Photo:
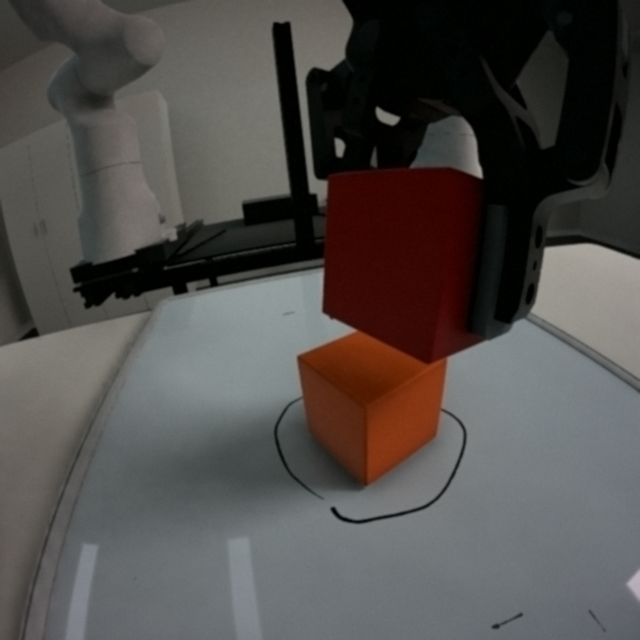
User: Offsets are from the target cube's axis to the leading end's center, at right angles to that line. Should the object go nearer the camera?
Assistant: No
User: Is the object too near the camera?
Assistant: Yes
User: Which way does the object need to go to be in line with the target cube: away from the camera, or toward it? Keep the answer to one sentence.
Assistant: It needs to go away from the camera.
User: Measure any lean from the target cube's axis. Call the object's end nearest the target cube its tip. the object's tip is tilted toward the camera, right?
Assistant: yes
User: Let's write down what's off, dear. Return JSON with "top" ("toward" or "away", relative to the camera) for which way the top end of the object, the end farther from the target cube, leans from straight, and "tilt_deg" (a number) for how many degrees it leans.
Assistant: {"top": "away", "tilt_deg": 8}
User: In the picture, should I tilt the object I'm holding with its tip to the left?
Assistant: No
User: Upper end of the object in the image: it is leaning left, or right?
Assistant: right
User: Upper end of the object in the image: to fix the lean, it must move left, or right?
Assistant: left
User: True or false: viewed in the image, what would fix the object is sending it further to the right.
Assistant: False
